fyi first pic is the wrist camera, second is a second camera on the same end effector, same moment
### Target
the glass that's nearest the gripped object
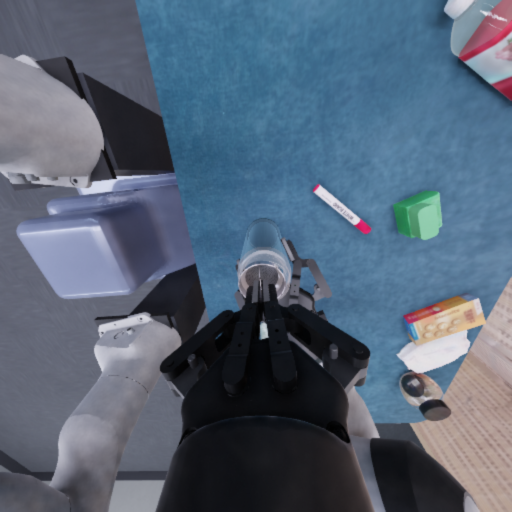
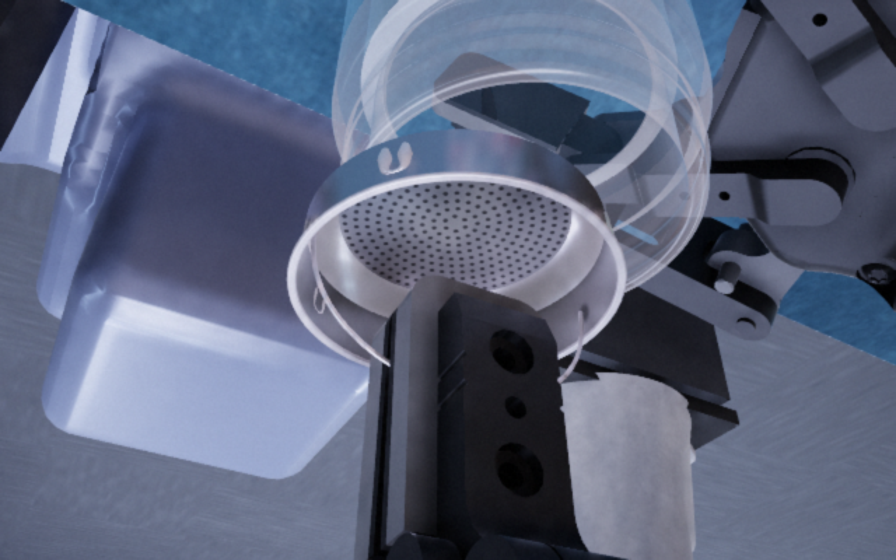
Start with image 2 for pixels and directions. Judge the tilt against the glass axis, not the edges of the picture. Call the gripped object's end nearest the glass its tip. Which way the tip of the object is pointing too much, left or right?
It points too much to the left.

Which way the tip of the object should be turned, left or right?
It should be turned to the right.

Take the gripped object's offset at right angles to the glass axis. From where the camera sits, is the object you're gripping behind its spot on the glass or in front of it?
In front

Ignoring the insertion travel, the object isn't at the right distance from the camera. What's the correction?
Move it farther from the camera.
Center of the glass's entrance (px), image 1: (264, 283)
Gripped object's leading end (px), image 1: (261, 277)
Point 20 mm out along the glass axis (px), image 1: (264, 293)
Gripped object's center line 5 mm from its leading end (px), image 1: (261, 279)
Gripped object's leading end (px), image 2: (455, 223)
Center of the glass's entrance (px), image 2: (523, 215)
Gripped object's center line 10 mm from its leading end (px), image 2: (456, 271)
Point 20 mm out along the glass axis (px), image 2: (528, 310)
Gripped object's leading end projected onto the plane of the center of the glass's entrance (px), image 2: (455, 198)
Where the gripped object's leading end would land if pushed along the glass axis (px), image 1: (261, 274)
